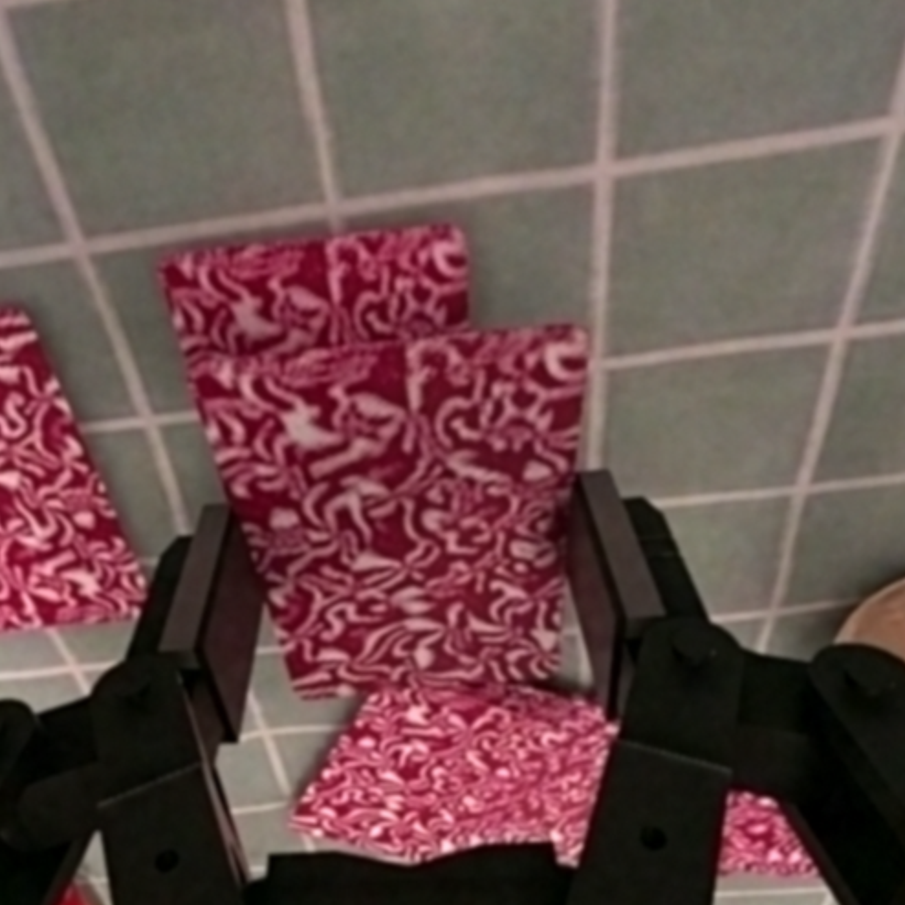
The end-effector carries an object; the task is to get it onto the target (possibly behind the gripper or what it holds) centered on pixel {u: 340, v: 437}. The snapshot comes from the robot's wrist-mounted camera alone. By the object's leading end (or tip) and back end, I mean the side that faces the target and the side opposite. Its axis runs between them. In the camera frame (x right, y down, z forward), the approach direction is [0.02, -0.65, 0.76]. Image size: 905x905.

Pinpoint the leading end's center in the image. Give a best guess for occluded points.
(407, 542)
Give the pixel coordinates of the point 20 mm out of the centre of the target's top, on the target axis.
(336, 493)
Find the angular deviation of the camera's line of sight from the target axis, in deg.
33°
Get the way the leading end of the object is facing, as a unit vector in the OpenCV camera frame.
[-0.02, -0.73, 0.69]
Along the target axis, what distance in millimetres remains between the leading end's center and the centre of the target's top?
36.4 mm
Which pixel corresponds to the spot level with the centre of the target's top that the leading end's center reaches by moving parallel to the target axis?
(404, 430)
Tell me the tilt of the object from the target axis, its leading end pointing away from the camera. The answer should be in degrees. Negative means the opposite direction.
-6
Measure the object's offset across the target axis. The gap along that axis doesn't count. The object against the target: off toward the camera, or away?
toward the camera
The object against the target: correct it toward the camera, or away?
away
